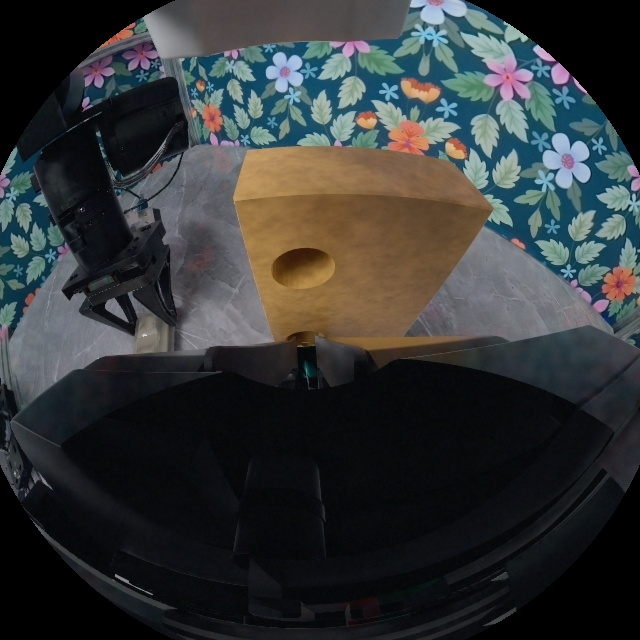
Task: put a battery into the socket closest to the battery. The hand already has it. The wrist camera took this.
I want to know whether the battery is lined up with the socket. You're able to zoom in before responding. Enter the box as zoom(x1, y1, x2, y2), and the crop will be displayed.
zoom(250, 320, 350, 420)
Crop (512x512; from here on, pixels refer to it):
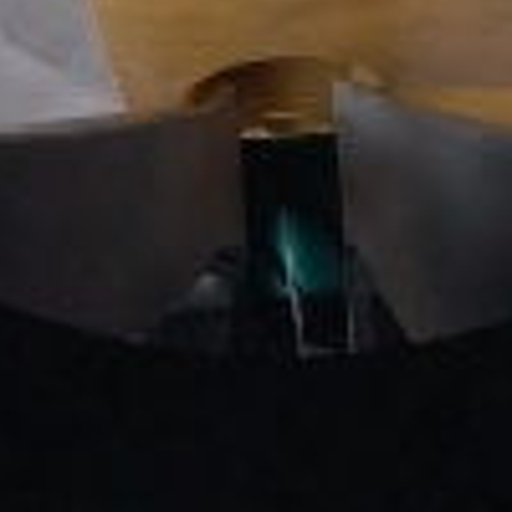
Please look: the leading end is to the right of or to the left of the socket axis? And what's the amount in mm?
0 mm
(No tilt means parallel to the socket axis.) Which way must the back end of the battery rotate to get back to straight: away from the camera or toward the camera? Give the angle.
Toward the camera, 27°
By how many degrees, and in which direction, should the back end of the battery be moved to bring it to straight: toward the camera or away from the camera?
27°, toward the camera
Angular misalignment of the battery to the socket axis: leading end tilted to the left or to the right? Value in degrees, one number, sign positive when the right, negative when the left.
1
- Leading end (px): (285, 114)
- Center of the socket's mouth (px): (282, 100)
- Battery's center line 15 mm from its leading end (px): (301, 306)
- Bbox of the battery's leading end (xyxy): [220, 108, 351, 121]
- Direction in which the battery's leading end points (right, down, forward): [-0.07, -1.00, 0.02]
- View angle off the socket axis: 67 degrees
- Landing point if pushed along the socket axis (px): (284, 96)
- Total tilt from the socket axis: 27 degrees
